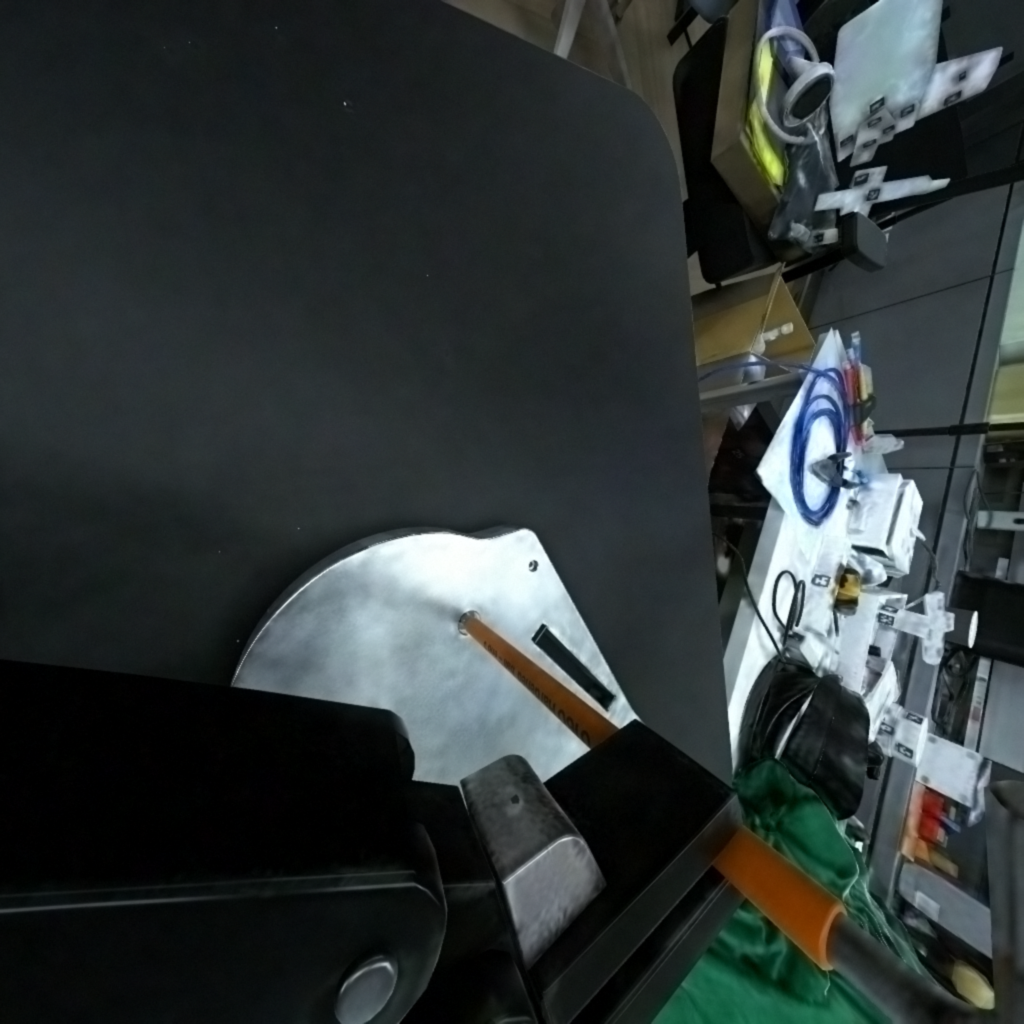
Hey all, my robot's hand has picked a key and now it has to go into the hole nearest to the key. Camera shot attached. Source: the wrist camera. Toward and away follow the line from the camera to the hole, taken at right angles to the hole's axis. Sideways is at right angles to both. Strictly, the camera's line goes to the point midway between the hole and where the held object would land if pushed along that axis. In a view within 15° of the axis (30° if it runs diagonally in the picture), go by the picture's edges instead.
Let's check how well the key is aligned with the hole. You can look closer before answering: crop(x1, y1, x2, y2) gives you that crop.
crop(420, 580, 520, 680)
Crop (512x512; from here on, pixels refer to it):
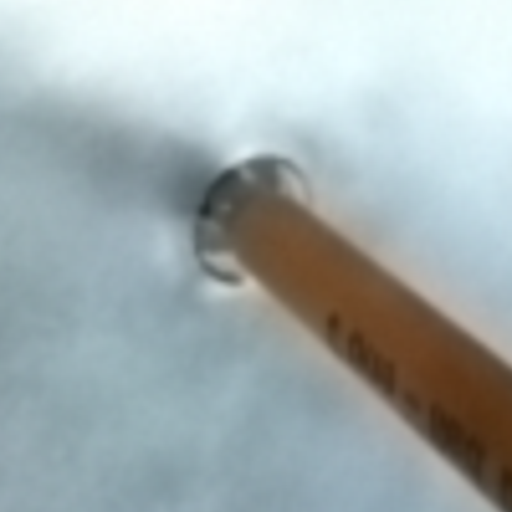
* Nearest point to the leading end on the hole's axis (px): [256, 222]
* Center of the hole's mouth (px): [254, 220]
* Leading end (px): [229, 198]

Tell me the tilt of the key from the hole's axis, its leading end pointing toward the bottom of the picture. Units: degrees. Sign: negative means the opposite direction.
0
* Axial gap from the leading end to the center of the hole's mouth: 1 mm
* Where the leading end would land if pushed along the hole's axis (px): [226, 196]

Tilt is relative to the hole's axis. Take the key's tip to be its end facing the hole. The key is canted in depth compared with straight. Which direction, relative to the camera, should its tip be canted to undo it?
Toward the camera

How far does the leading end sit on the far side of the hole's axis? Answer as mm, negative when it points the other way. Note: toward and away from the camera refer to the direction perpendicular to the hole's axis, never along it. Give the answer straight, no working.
-4
